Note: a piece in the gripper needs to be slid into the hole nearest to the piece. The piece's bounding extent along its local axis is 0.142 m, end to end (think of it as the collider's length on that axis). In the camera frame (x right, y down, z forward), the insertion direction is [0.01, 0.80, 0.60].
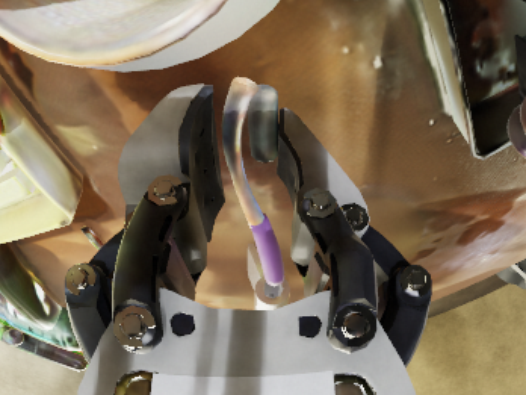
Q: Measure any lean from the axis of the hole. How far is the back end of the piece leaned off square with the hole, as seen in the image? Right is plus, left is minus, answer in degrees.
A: -8°
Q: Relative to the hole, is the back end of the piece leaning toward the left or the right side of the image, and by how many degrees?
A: Toward the left side, 8 degrees
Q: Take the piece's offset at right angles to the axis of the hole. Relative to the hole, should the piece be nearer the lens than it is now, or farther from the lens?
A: Farther
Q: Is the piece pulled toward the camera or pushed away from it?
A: pulled
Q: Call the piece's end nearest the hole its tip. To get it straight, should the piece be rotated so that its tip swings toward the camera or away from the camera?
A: Toward the camera
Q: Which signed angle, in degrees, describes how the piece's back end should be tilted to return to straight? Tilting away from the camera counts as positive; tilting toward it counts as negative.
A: +3°
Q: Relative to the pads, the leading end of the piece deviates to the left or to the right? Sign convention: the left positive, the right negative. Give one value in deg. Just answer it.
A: -7
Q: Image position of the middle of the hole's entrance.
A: (272, 289)
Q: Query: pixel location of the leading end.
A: (274, 277)
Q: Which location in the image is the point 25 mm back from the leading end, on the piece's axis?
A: (271, 258)
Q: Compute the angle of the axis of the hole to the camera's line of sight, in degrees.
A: 27
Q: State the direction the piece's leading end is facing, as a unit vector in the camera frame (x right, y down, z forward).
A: [0.16, 0.77, 0.61]
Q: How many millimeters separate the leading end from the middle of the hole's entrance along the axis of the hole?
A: 21.5 mm
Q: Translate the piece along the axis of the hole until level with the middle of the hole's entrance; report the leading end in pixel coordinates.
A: (273, 292)
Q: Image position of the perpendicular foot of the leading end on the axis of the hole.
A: (274, 274)
